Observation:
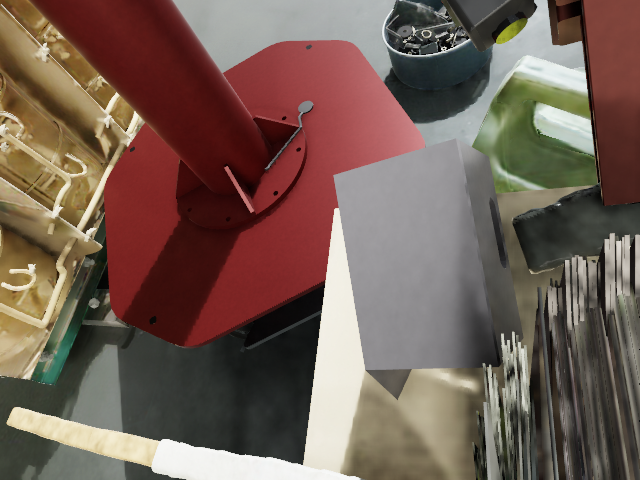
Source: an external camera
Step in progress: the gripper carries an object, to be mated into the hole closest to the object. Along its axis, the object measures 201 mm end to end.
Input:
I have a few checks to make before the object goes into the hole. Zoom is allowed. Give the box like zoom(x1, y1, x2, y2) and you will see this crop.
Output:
zoom(380, 120, 640, 380)
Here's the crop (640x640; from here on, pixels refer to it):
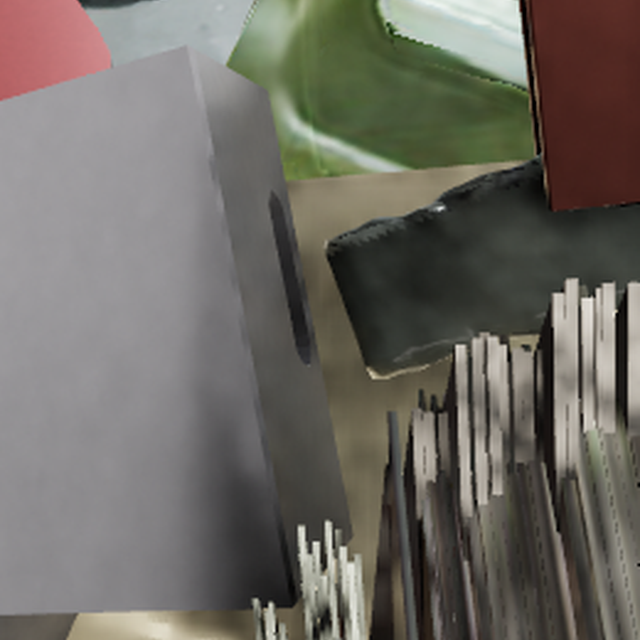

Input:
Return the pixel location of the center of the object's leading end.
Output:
(344, 311)

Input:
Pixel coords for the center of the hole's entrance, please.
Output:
(290, 277)

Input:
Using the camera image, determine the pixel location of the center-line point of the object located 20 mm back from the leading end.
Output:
(494, 263)

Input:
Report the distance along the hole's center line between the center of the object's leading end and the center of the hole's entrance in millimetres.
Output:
3 mm

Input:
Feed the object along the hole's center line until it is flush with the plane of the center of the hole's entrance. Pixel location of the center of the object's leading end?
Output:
(321, 315)

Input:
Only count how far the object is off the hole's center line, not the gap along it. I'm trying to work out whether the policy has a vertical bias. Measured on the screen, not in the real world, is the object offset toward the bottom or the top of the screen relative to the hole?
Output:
Bottom

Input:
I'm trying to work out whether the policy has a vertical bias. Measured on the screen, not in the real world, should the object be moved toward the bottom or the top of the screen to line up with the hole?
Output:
Top

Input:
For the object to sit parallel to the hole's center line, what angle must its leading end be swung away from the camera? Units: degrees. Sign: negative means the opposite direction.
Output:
4

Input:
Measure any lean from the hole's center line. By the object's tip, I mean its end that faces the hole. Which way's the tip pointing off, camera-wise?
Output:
Toward the camera.

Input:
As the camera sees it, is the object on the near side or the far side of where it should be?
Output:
the far side

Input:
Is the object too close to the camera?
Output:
No.

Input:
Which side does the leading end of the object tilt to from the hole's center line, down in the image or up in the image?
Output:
Down
